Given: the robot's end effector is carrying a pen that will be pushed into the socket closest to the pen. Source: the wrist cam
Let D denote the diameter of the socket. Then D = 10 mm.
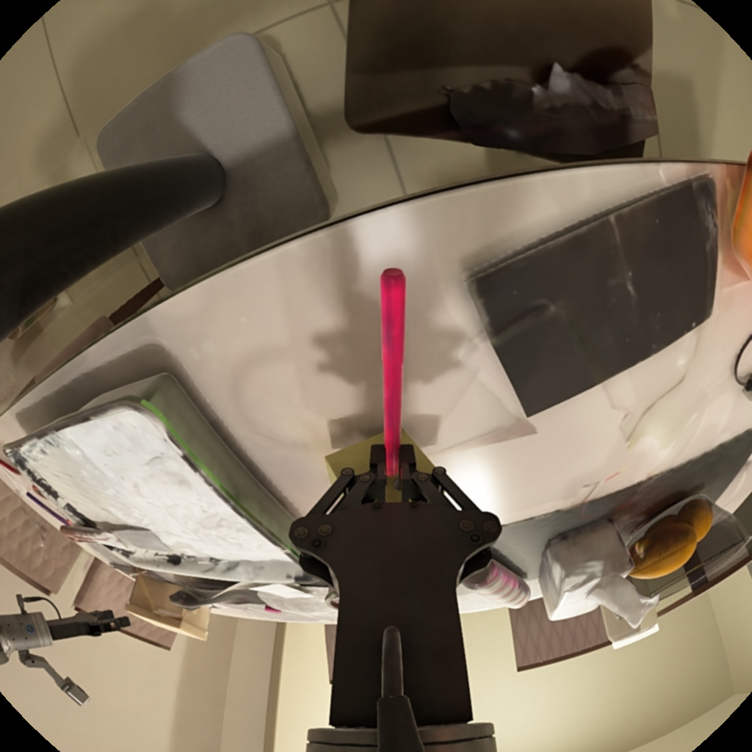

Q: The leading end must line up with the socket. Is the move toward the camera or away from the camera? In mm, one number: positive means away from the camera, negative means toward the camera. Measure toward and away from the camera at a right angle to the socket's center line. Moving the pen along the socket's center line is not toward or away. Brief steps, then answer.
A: Leading end at x=392, y=472, socket at x=401, y=484
Gap along the axis ≈ 8.3 mm
Pushed straight in, it lands at x=391, y=479
Its miss has a component of 4.0 px away from the camera
Scale that way ≈ 1.27 px/mm
Offset = 4.0 / 1.27 = 3.1 mm
=> -3.1
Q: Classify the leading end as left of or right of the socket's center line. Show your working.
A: Leading end at x=392, y=472, socket at x=401, y=484
Gap along the axis ≈ 8.3 mm
Pushed straight in, it lands at x=391, y=479
Its miss has a component of 9.9 px left
Scale that way ≈ 1.55 px/mm
Offset = 9.9 / 1.55 = 6.4 mm
=> Left
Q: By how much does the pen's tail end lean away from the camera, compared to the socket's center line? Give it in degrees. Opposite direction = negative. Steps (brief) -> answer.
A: If it were straight, the pen would be seen about 36° from end-on
It's seen about 32° from end-on
Its tail end leans 36 - 32 = 4° toward the camera, so its leading end points away from the camera
=> -4
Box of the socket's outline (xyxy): [393, 477, 409, 490]
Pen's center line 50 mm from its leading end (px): x=392, y=421
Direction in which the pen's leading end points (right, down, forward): [0.03, 0.74, 0.67]
